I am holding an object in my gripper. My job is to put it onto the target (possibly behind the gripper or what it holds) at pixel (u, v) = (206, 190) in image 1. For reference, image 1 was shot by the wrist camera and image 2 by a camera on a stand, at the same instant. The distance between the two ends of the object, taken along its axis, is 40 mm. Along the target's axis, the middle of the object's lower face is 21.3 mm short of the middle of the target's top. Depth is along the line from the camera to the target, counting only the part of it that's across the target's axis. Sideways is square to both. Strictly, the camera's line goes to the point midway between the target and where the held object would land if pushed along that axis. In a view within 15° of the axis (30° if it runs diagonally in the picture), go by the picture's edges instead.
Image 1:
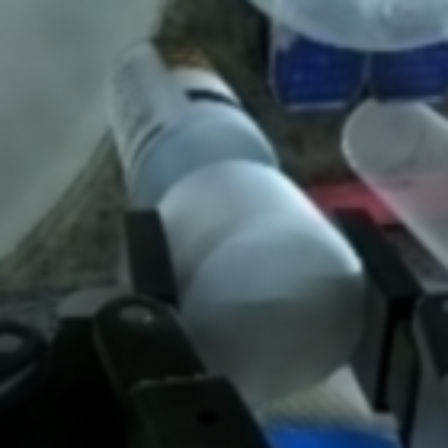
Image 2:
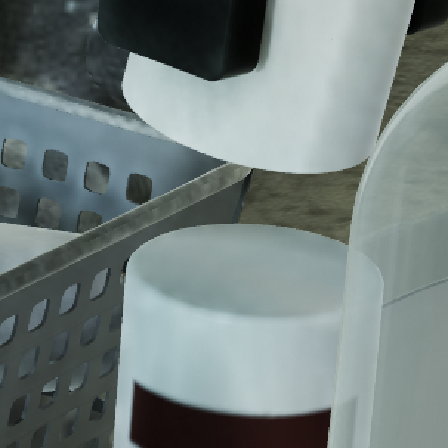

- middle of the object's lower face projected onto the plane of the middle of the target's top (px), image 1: [211, 199]
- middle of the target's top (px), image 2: [257, 267]
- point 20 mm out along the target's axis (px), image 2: [269, 126]
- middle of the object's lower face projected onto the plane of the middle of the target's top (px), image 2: [236, 264]

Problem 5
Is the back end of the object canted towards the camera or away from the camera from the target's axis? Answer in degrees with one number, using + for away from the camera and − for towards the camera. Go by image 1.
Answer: -9.8

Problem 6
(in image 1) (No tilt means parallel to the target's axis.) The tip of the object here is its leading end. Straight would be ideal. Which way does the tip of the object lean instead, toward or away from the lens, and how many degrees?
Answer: Away from the lens, 9.8°
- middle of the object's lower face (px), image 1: [230, 240]

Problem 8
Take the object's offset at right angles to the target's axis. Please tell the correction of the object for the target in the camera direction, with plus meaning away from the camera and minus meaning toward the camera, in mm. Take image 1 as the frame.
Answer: -2.8 mm

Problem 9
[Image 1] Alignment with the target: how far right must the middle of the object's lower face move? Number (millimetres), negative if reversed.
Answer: -0.3
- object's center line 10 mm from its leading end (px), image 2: [267, 45]
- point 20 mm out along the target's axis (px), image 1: [223, 227]
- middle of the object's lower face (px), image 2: [249, 114]
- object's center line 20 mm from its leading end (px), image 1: [247, 272]
